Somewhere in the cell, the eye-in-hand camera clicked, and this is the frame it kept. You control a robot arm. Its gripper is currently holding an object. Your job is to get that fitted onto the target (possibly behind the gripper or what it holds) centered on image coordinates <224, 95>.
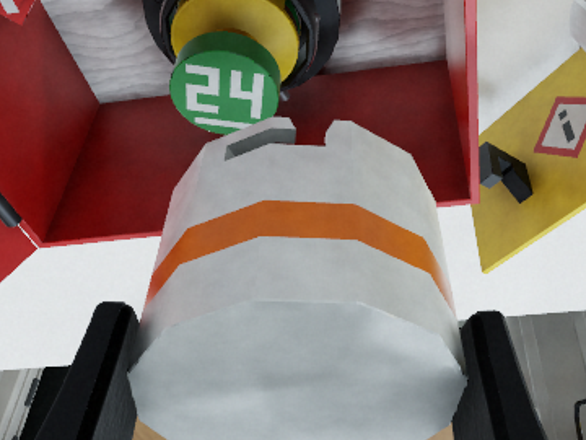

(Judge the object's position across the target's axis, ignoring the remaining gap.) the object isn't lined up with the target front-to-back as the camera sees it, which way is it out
forward, toward the camera
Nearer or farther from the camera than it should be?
nearer
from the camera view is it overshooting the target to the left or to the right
to the right
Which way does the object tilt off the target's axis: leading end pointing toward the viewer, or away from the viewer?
away
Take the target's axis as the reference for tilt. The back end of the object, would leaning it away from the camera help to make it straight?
Yes
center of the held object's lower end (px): [305, 219]
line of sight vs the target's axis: 41 deg
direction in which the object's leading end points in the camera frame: [-0.03, -0.67, 0.74]
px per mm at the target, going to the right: 3.3
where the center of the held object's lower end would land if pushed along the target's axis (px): [313, 86]
